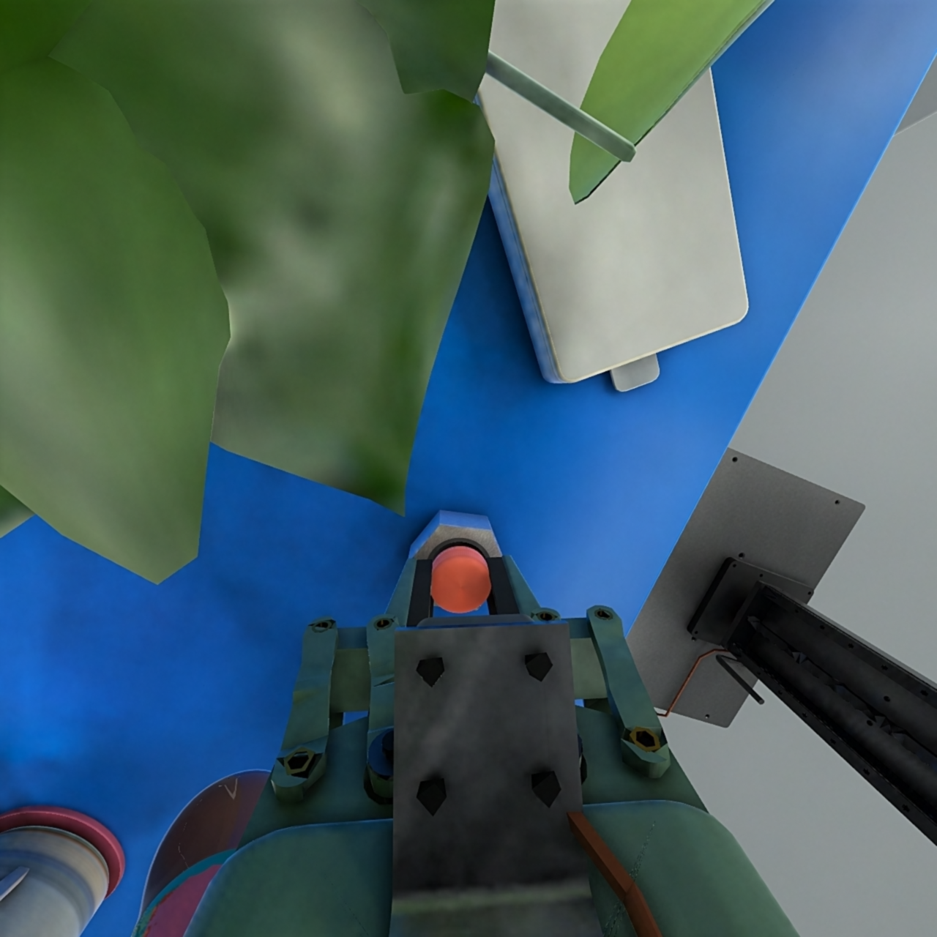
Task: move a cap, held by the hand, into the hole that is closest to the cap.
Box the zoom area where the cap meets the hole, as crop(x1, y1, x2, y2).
crop(400, 480, 530, 610)
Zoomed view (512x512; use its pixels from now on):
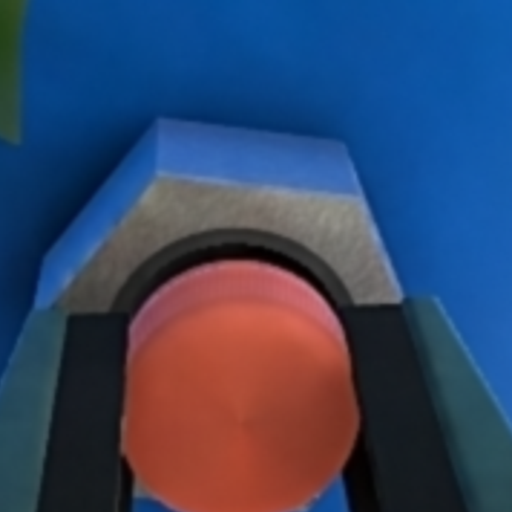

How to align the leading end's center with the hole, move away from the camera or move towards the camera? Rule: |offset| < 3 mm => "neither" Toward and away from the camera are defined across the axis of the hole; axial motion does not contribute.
Away

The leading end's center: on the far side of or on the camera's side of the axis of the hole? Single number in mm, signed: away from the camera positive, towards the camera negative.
-5

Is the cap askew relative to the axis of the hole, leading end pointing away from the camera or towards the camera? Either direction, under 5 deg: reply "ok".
ok
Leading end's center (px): (233, 360)
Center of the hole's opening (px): (232, 350)
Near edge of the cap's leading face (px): (225, 255)
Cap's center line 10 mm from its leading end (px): (238, 401)
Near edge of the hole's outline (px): (223, 244)
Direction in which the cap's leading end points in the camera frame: [-0.08, -0.20, 0.98]
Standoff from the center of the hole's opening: 11 mm
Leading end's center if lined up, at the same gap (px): (236, 394)
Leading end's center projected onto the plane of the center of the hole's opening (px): (230, 318)
